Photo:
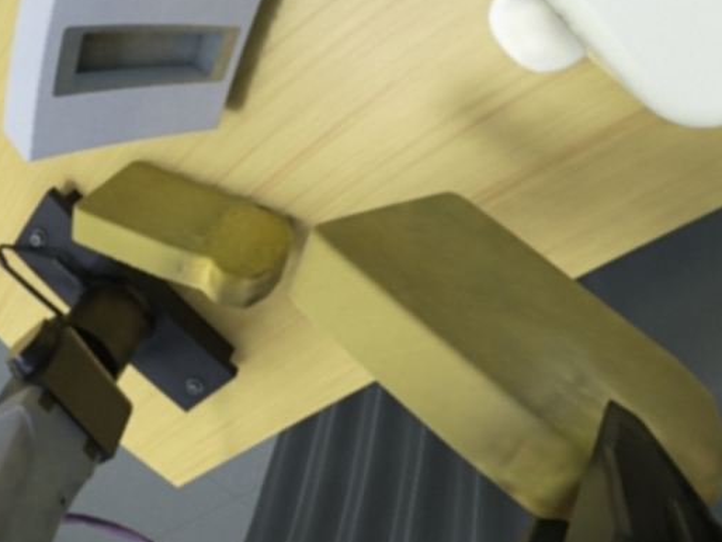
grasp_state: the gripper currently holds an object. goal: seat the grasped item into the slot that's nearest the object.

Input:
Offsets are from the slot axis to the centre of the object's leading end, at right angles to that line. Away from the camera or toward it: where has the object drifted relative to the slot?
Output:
Toward it

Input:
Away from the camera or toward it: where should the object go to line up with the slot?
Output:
Away from it

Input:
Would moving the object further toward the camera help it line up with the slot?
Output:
No
